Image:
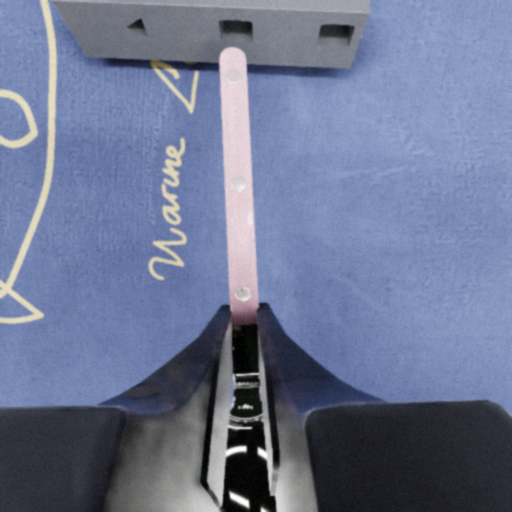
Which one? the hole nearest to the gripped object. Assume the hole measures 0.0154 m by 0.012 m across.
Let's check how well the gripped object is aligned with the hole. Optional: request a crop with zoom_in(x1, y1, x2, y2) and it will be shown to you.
zoom_in(140, 10, 290, 160)
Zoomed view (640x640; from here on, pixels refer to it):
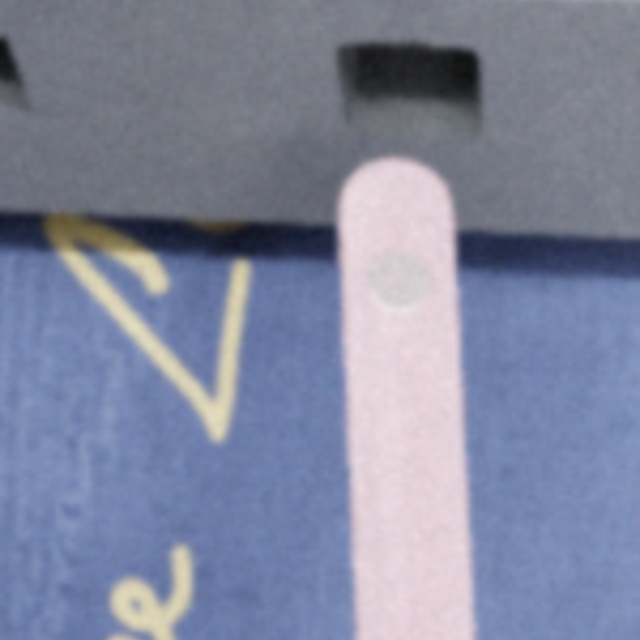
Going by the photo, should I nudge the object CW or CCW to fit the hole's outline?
Nudge it 6° CCW.
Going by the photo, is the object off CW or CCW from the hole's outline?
It's off 6° CW.
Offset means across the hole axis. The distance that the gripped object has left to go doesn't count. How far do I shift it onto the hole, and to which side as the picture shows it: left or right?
1.0 mm to the right
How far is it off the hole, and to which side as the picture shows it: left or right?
1.0 mm to the left
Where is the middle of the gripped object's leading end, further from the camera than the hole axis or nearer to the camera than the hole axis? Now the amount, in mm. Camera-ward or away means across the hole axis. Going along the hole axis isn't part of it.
8.4 mm nearer
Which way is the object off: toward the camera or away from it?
Toward the camera, 8.4 mm.
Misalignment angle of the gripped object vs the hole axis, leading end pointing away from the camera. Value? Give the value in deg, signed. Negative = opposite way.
-8
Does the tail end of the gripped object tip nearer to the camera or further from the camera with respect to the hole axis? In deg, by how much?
8° further
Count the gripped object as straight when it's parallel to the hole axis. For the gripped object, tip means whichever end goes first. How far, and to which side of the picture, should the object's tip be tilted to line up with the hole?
7° to the right
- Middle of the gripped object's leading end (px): (393, 180)
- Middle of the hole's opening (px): (410, 92)
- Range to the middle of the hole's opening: 18.9 cm
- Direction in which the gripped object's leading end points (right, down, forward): [-0.05, -1.00, 0.06]
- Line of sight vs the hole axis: 44°
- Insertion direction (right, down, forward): [0.06, -0.98, 0.21]
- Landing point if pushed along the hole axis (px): (407, 23)
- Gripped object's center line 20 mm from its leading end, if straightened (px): (377, 351)
